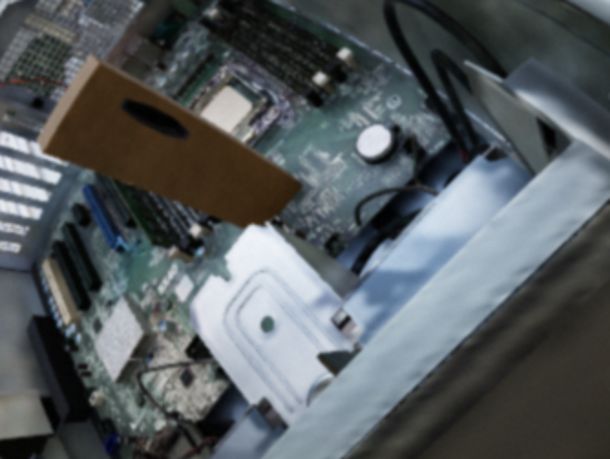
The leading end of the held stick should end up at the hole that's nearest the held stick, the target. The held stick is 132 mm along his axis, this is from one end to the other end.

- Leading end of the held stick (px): (342, 352)
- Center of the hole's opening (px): (156, 120)
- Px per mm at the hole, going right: 2.5
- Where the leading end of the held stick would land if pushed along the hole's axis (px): (150, 127)
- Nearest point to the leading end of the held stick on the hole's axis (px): (353, 341)
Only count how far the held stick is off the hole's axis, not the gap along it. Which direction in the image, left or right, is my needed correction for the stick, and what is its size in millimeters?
Right, 4 mm
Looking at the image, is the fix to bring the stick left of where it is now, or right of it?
The fix is to bring it right.
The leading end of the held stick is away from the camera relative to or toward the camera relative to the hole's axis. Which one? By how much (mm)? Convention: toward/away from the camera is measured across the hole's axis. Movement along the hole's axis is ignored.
0 mm
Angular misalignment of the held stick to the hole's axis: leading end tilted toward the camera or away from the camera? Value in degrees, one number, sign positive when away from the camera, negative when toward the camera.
-7
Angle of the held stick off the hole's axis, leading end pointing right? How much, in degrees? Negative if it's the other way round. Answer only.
-3
